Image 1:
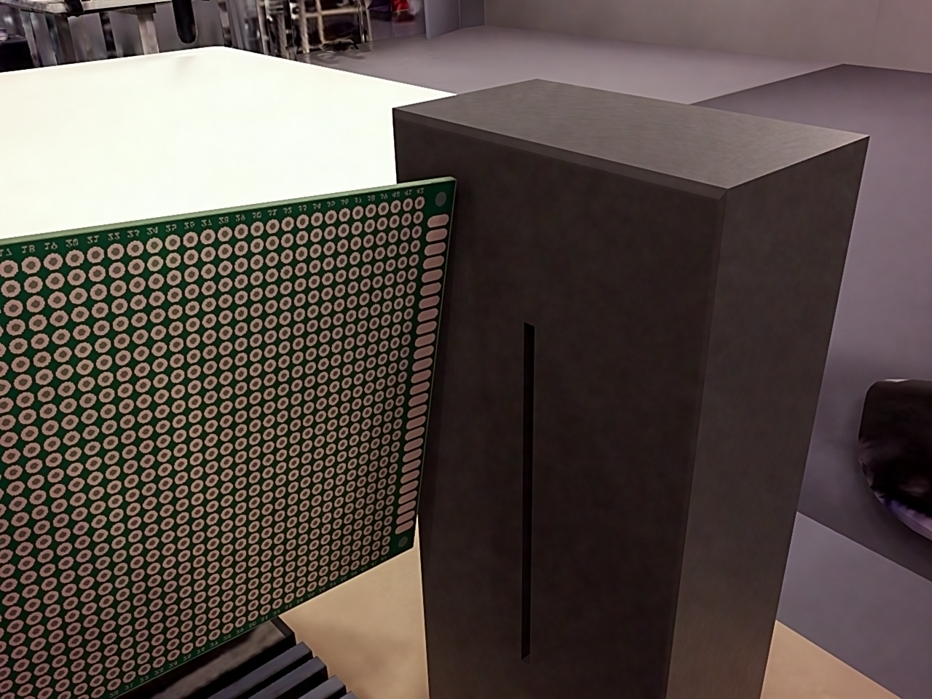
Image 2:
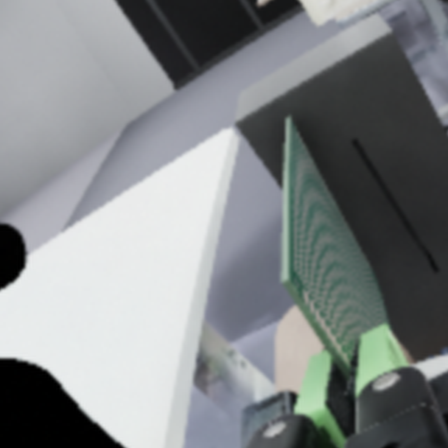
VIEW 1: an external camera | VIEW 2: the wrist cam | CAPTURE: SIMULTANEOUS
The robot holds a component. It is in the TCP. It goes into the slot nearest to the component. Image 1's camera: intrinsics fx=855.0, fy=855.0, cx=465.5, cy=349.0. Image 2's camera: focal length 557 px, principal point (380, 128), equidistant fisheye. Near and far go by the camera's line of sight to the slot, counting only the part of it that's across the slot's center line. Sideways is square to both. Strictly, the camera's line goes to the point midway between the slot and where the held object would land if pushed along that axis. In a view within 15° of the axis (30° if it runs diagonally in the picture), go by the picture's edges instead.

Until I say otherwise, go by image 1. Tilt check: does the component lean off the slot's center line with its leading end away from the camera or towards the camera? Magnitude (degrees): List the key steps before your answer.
If it were straight, the component would be seen about 58° from end-on
It's seen about 52° from end-on
Its back end leans 58 - 52 = 6° towards the camera, so its leading end points away from the camera
Answer: away, 6°
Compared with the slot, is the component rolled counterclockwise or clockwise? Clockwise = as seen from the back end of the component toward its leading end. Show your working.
Across its leading end, its midline runs from (411, 545) to (454, 178)
Matched to the slot, that would run from (422, 553) to (440, 173)
So it's rolled about 5° clockwise
Answer: clockwise
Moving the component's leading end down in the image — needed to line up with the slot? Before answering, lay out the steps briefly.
Leading end at (430, 381), slot at (527, 513)
Gap along the axis ≈ 6.3 mm
Pushed straight in, it lands at (455, 370)
Its miss has a component of 159.9 px up in the image
Scale that way ≈ 5.19 px/mm
Offset = 159.9 / 5.19 = 30.8 mm
Answer: yes
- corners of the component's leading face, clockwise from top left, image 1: (450, 176), (457, 179), (413, 547), (408, 543)
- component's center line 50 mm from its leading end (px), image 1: (186, 466)
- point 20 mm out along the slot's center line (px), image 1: (447, 562)
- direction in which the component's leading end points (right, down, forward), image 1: [0.72, -0.23, 0.65]
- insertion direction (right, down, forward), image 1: [0.75, -0.32, 0.58]
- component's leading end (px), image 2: (333, 202)
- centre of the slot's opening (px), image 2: (399, 211)
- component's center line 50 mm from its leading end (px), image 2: (344, 262)
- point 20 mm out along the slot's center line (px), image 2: (409, 237)
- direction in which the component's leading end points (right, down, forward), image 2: [-0.15, -0.27, 0.95]
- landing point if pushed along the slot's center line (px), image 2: (331, 195)
